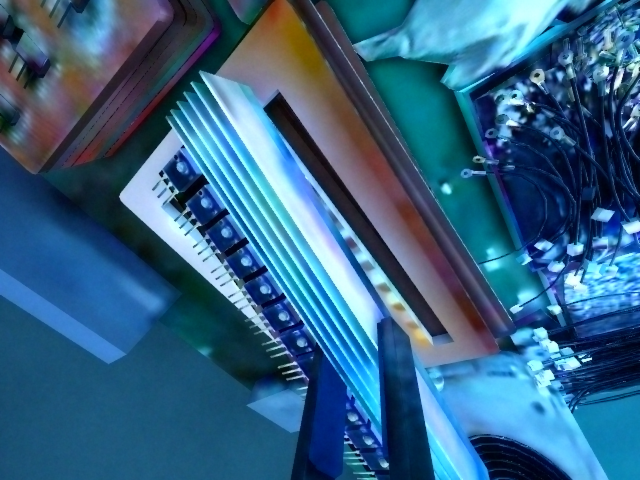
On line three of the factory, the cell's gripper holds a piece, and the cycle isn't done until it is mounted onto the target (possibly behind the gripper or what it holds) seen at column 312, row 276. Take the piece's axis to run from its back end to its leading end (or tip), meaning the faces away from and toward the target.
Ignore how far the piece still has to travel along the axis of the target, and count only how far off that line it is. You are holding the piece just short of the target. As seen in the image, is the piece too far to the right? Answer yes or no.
Yes
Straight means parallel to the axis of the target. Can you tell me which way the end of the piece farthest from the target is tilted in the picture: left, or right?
Left
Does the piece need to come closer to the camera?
No.
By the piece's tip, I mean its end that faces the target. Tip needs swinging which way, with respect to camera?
Toward the camera.
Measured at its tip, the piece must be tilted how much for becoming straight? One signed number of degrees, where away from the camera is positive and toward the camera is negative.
-9.4°
